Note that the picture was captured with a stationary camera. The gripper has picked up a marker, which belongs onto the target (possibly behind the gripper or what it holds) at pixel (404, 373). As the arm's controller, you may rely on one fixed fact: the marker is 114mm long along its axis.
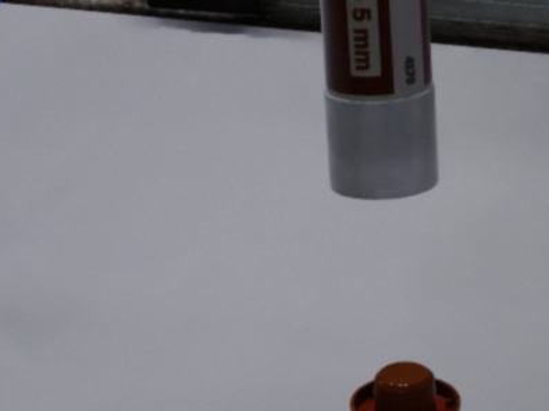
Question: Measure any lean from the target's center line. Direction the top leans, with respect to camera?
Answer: Away from the camera.
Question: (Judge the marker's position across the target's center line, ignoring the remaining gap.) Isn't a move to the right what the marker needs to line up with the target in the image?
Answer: Yes
